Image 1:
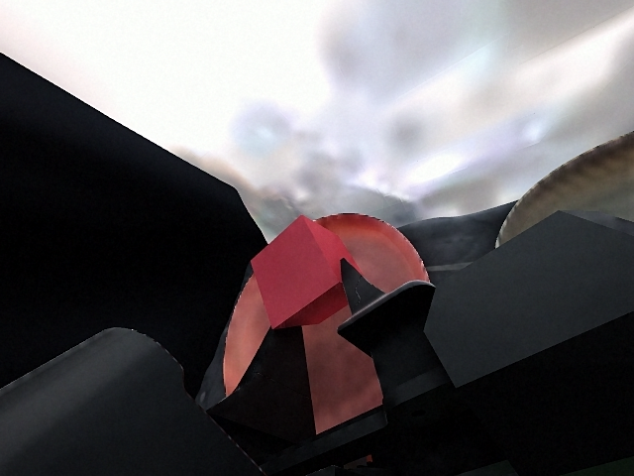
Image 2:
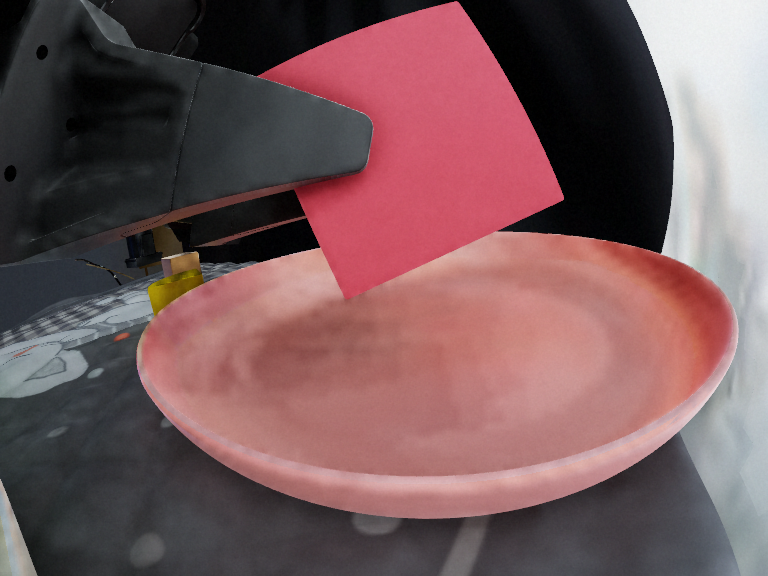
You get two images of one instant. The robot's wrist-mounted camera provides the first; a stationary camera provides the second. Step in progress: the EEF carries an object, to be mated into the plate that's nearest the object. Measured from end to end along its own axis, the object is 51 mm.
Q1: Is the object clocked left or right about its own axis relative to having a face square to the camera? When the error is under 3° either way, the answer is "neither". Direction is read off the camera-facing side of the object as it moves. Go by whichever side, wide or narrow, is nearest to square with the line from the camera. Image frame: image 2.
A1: Right
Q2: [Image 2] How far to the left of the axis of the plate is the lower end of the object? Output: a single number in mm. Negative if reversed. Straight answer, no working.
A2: -2.8
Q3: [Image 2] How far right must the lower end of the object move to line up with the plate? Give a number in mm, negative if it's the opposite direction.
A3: -2.8
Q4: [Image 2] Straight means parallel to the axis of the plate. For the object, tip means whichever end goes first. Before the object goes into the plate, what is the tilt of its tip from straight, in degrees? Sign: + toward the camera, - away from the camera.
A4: +3.7°
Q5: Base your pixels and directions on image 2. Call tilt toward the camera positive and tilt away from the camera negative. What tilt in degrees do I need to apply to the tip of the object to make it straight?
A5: -3.7°
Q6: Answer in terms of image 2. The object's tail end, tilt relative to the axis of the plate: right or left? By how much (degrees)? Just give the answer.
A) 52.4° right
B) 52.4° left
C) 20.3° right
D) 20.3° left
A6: D
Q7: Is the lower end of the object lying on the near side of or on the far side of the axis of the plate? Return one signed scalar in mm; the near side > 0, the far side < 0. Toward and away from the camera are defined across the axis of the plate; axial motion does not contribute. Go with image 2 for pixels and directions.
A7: 32.6
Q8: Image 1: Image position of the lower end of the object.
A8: [329, 278]
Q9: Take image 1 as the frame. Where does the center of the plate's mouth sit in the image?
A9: [305, 301]
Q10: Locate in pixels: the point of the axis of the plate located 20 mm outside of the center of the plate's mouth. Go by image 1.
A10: [290, 292]
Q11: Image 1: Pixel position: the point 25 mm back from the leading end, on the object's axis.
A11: [311, 274]
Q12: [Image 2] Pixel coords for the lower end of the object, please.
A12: [441, 244]
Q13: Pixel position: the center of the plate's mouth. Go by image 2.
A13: [433, 266]
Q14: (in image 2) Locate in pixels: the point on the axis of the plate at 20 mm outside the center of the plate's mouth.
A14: [429, 210]
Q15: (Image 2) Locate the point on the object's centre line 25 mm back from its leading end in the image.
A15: [401, 158]
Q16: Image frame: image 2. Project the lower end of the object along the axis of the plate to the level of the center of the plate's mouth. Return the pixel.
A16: [444, 291]
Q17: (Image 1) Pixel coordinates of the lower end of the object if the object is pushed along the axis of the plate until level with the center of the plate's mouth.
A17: [337, 285]
